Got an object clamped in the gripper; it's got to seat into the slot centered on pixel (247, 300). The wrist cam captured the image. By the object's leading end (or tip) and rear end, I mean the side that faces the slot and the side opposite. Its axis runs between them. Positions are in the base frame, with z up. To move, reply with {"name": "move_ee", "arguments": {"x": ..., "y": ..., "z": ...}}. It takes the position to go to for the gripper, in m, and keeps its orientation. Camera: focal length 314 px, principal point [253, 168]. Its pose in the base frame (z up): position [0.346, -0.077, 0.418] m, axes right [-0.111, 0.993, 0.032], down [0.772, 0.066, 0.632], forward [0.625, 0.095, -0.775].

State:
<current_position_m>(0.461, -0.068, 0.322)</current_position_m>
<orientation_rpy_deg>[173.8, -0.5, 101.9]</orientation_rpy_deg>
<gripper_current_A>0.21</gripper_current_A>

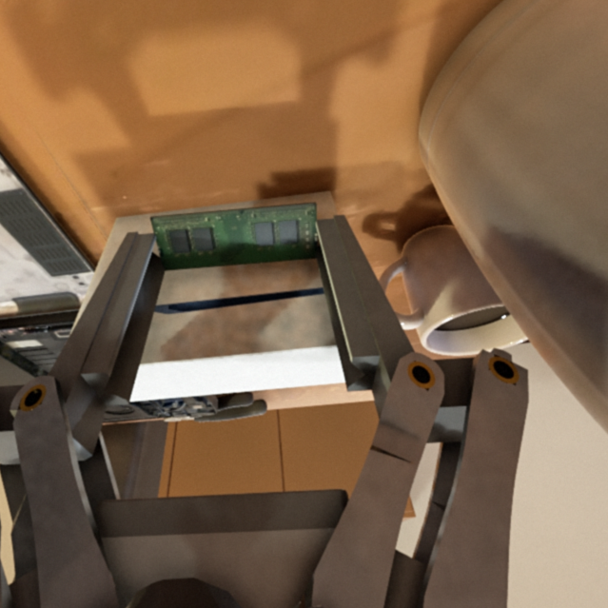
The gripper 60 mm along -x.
{"name": "move_ee", "arguments": {"x": 0.401, "y": -0.068, "z": 0.322}}
